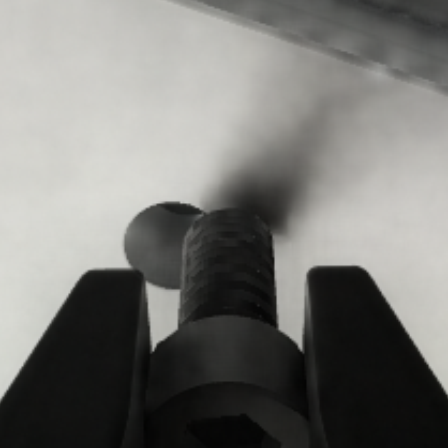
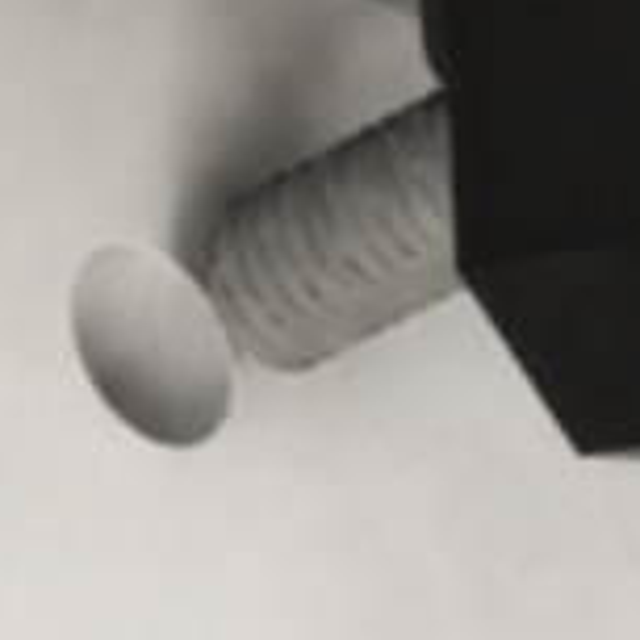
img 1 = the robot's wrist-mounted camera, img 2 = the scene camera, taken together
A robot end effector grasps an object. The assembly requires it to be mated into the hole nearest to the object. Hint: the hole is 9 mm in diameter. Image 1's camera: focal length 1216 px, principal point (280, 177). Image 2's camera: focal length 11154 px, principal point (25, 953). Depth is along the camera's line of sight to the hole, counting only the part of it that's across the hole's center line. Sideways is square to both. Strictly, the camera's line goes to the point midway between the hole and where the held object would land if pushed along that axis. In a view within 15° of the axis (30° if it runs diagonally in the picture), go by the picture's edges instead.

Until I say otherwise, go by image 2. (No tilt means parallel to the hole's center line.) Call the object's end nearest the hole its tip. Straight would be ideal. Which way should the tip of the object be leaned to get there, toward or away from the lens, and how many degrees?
Away from the lens, 3°

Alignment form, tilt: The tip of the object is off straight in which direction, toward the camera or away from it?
The tip is off straight by 3° toward the camera.

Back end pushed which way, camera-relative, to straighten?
Toward the camera.

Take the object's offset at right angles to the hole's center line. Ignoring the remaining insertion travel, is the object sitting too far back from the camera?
Yes.

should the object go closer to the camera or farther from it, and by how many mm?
closer to the camera, 5 mm
